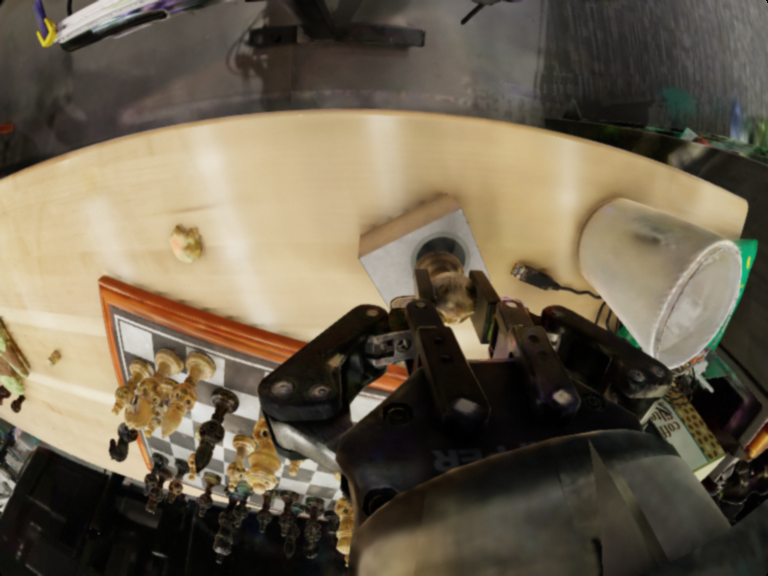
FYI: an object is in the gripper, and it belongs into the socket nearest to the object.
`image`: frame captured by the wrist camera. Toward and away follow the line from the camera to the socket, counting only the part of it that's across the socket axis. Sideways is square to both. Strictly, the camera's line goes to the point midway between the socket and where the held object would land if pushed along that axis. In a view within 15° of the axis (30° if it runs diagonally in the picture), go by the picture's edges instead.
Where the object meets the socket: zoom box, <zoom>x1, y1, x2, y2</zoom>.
<zoom>300, 230, 500, 430</zoom>
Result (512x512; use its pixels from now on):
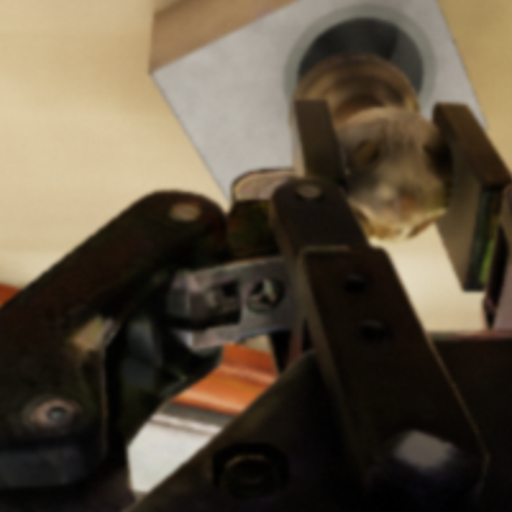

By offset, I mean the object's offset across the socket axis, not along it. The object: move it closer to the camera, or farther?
Closer

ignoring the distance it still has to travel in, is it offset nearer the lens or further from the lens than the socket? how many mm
further from the lens, 4 mm

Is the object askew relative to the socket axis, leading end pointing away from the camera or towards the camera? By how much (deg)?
12° away
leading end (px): (353, 116)
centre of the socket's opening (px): (361, 78)
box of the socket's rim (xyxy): [297, 17, 423, 136]
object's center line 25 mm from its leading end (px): (370, 145)
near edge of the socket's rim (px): (337, 23)
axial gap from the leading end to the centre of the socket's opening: 9 mm
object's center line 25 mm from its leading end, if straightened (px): (374, 168)
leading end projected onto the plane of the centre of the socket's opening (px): (347, 100)
